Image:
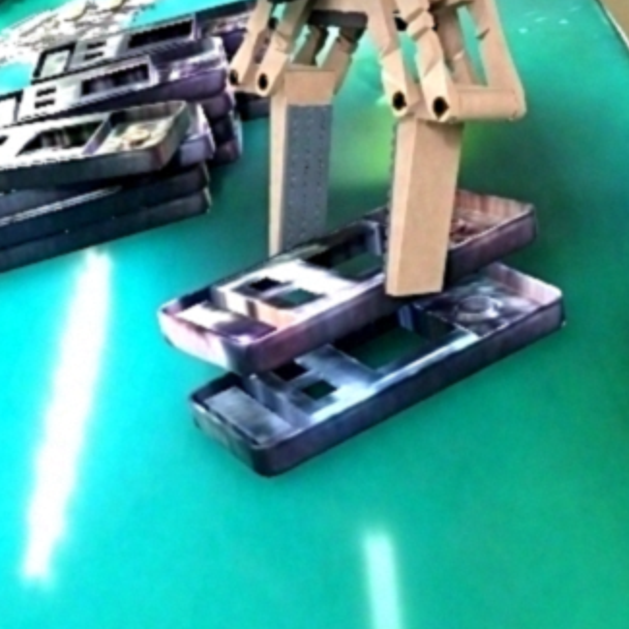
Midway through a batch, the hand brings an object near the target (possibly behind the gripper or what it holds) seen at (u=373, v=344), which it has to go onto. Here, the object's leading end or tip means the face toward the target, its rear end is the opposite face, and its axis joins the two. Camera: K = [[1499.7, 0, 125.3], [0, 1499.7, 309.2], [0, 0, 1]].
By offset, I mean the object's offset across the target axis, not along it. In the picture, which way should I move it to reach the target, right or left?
right

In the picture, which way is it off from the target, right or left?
left

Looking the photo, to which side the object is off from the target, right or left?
Left

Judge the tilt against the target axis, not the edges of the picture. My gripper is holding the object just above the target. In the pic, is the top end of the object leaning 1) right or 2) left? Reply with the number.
1

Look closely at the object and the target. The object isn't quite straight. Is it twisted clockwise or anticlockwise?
anticlockwise

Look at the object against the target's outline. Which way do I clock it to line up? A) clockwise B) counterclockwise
A

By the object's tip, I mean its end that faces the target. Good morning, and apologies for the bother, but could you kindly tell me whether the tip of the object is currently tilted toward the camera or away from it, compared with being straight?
Toward
